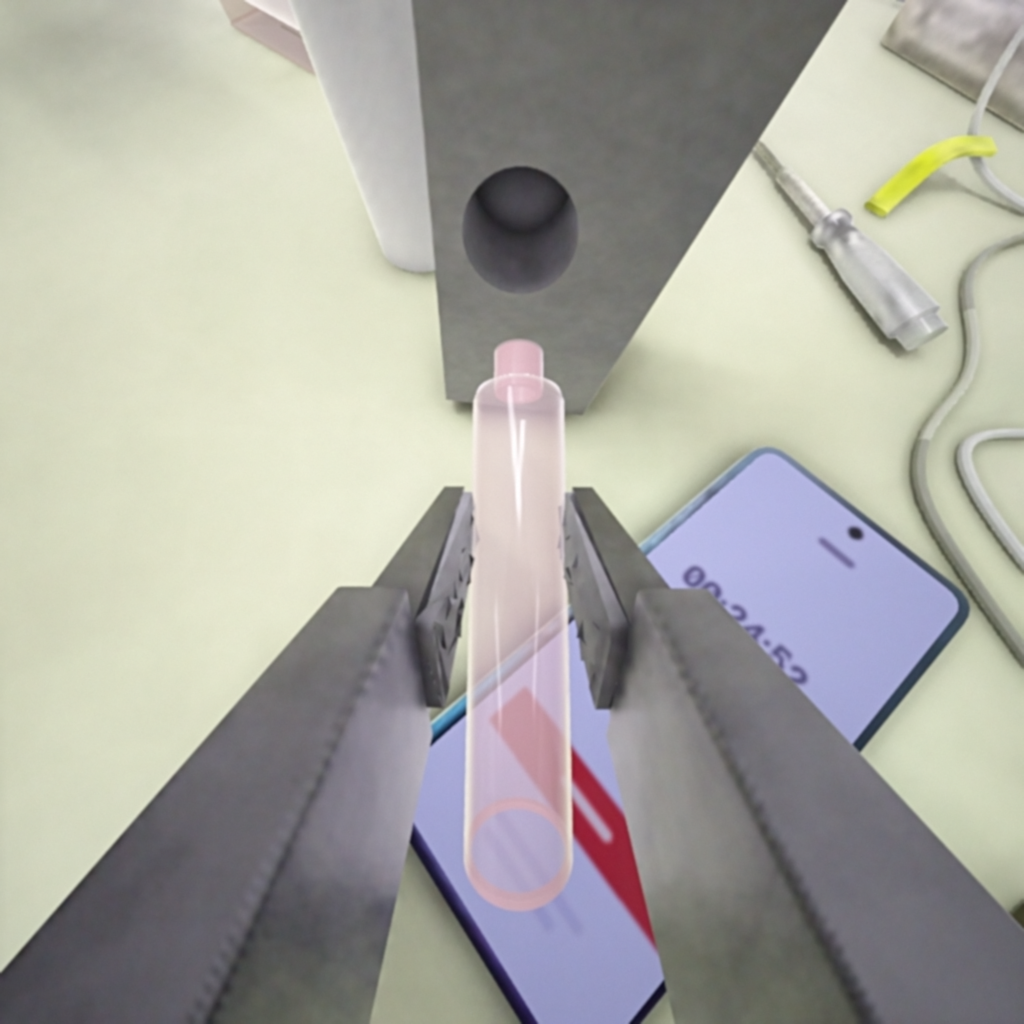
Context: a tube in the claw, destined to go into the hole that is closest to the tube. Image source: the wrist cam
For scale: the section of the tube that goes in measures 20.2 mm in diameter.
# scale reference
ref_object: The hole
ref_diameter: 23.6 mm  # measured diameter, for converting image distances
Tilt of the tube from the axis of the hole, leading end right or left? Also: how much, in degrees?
left, 2°

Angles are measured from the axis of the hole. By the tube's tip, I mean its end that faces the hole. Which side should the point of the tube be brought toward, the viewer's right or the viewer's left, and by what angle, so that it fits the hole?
The viewer's right, 2°

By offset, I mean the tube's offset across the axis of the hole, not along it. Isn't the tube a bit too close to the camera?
No

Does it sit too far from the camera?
Yes.

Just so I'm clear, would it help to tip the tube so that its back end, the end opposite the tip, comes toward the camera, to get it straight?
Yes

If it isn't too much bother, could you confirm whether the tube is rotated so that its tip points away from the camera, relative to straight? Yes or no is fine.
No

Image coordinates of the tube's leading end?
(518, 353)

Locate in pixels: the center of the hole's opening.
(520, 240)

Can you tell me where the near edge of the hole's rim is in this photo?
(522, 165)

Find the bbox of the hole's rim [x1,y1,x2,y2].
[462, 166, 578, 293]

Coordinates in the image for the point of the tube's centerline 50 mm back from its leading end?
(518, 576)

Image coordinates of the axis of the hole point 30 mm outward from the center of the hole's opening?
(515, 362)

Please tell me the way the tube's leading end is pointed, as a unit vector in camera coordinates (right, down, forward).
[0.00, -1.00, 0.07]

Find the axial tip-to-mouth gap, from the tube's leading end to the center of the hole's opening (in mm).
17.3 mm

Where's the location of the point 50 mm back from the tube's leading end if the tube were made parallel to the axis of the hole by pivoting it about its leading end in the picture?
(510, 578)

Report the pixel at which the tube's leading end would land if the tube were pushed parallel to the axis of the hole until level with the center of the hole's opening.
(520, 294)
